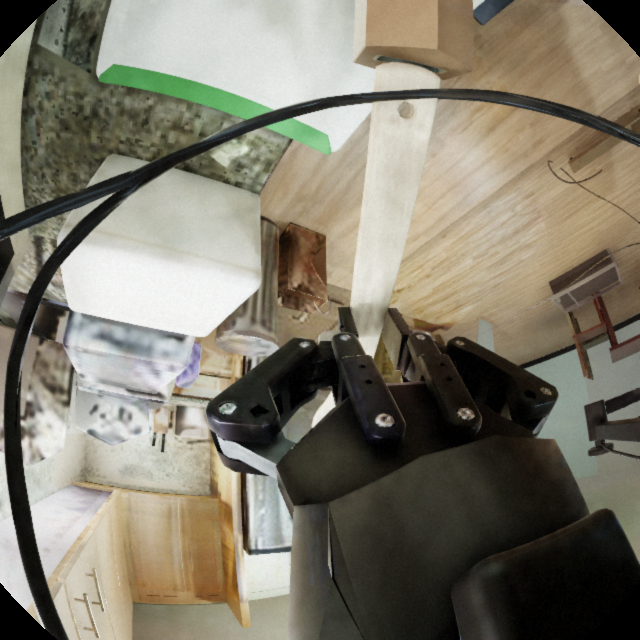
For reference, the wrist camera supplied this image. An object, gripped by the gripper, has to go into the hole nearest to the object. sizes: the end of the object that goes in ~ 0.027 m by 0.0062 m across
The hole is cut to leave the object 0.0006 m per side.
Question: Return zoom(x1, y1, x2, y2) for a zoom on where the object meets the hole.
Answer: zoom(190, 20, 510, 340)
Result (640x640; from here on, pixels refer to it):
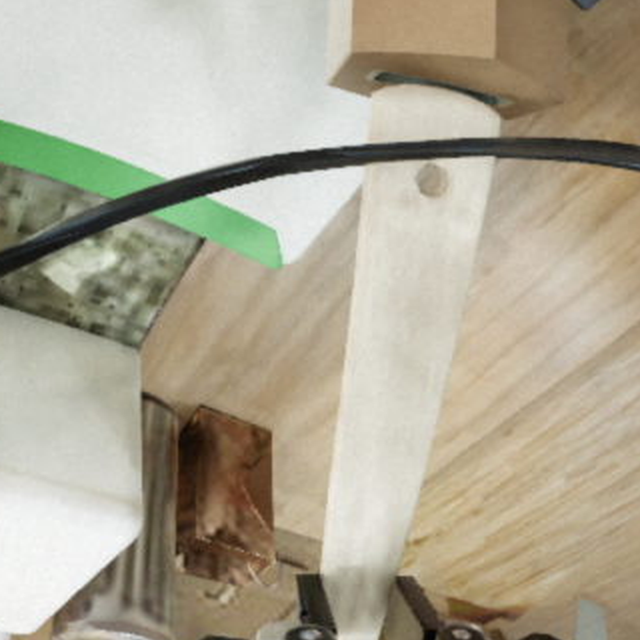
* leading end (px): (440, 88)
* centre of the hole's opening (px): (441, 88)
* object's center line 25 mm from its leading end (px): (427, 197)
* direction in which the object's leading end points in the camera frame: [0.05, -0.74, -0.67]
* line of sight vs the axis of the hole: 72°
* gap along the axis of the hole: 2.0 mm
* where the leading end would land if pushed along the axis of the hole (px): (441, 80)
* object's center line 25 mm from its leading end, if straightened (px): (434, 197)
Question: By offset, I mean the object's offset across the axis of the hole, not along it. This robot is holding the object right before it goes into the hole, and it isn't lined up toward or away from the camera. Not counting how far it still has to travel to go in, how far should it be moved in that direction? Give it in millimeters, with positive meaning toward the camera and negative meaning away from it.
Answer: -5.7 mm
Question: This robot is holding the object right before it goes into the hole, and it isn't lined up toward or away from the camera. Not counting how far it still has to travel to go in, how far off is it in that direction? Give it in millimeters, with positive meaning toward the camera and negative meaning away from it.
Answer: +5.7 mm
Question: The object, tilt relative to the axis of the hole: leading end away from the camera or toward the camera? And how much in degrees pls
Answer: 7° toward
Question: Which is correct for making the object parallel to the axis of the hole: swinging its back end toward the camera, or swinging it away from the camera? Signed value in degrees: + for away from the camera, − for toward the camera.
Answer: -7
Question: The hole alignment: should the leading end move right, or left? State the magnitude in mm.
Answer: 0.2 mm right
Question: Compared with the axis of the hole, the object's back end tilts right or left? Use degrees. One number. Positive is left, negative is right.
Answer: 3
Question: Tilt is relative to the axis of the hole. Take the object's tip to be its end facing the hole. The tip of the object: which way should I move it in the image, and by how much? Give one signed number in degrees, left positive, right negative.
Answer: 3°
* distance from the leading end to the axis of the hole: 5.7 mm
